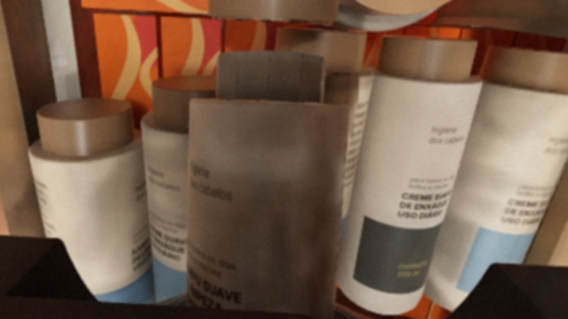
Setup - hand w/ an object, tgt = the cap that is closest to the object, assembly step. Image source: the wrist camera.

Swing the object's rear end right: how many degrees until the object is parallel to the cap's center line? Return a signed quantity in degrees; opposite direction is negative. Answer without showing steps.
-1.0
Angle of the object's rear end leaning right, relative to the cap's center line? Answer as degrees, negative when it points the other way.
+1.0
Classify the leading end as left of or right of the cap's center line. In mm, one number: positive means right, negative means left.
+0.6
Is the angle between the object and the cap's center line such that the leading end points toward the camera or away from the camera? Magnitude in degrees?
Away, 12.5 deg
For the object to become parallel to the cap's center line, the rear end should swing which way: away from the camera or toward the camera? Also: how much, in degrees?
Away, 12.5 deg
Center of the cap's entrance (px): [271, 20]
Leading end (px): [270, 58]
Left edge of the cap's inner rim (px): [214, 18]
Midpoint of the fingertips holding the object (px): [255, 302]
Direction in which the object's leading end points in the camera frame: [0.04, -0.99, -0.12]
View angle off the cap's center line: 89.6 deg
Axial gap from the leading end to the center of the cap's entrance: 13.0 mm
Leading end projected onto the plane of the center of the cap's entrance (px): [273, 20]
